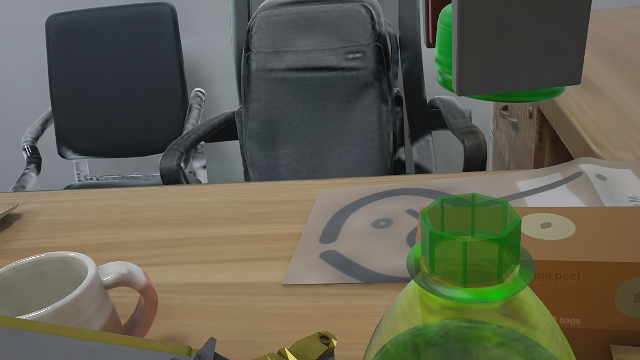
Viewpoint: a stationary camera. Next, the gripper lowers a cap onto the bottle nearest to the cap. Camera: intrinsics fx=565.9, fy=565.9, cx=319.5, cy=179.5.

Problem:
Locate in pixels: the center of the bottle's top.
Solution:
(469, 215)
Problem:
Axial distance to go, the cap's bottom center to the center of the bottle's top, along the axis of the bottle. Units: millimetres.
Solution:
32.5 mm
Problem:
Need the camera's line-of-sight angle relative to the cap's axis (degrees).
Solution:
74°
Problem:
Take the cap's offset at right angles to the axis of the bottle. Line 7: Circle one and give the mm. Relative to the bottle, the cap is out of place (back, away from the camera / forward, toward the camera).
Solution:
Back, away from the camera, 4.2 mm
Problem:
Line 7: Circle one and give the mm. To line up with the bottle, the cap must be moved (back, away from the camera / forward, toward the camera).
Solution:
Forward, toward the camera, 4.2 mm
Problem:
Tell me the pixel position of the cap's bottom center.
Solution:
(499, 83)
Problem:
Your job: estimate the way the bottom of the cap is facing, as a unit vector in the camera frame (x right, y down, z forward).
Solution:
[0.01, 0.90, 0.44]
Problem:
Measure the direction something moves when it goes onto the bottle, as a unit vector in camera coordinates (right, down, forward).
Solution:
[0.11, 0.89, 0.44]
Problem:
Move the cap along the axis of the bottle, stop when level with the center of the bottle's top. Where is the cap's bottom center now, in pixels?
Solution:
(495, 208)
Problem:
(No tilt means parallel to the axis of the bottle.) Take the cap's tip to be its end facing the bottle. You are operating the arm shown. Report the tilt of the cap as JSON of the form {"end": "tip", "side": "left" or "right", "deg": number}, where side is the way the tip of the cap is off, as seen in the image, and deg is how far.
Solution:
{"end": "tip", "side": "left", "deg": 6}
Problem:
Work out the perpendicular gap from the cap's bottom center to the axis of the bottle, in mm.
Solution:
7.5 mm
